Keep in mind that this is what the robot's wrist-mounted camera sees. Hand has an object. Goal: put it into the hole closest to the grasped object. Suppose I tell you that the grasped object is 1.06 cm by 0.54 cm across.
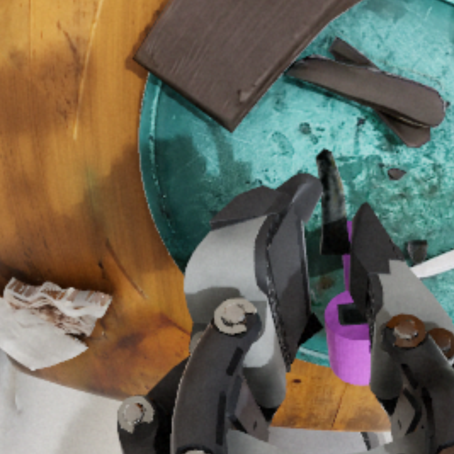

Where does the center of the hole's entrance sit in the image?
(361, 312)
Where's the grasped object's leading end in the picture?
(335, 251)
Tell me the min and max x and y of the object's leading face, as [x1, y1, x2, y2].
[320, 245, 350, 257]
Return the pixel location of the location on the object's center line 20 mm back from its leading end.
(331, 205)
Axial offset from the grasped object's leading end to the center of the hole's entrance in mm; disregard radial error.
33.1 mm
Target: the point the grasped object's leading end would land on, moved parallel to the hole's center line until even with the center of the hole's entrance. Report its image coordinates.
(339, 317)
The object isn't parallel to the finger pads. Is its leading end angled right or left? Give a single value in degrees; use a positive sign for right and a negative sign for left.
3
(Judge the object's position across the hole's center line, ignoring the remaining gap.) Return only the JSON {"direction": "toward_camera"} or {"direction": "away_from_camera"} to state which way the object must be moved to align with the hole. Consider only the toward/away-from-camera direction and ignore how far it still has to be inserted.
{"direction": "away_from_camera"}
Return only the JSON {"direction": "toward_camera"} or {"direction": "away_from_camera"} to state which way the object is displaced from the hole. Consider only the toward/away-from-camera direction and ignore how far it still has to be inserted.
{"direction": "toward_camera"}
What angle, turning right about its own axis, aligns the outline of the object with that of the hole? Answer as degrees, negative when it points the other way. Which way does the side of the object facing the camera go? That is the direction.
3
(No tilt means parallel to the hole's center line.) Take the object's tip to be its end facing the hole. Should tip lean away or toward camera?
toward
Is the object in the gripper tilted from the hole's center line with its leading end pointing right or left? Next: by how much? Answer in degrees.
right, 1 degree
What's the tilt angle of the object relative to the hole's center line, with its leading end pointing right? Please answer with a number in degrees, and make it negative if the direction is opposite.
1
